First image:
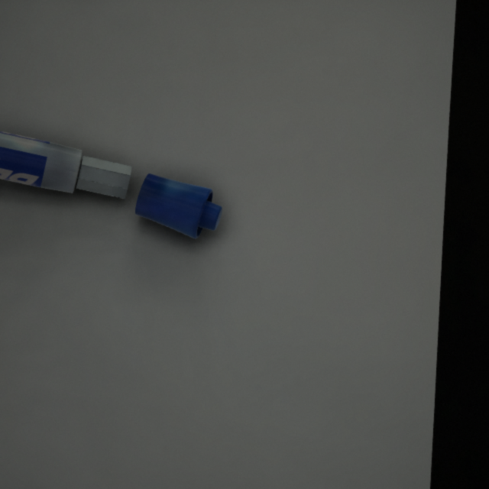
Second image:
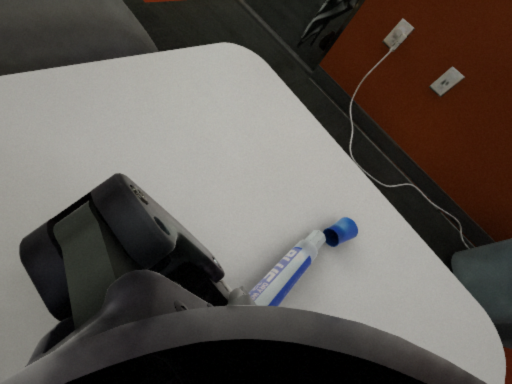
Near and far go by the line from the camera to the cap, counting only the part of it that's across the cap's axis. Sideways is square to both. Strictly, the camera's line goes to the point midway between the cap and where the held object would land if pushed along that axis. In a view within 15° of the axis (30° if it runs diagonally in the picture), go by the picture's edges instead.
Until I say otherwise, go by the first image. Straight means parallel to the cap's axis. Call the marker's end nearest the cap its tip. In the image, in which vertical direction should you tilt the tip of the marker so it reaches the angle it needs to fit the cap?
Down
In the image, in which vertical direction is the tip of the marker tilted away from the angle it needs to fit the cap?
Up
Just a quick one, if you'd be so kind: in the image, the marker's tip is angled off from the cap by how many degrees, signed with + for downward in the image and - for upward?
-6°
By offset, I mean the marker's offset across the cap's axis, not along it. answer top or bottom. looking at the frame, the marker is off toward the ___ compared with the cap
top
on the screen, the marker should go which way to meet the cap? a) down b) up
a
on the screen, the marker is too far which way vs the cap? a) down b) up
b
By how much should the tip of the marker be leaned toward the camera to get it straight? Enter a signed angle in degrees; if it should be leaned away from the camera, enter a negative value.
14°
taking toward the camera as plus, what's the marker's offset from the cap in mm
-5.9 mm
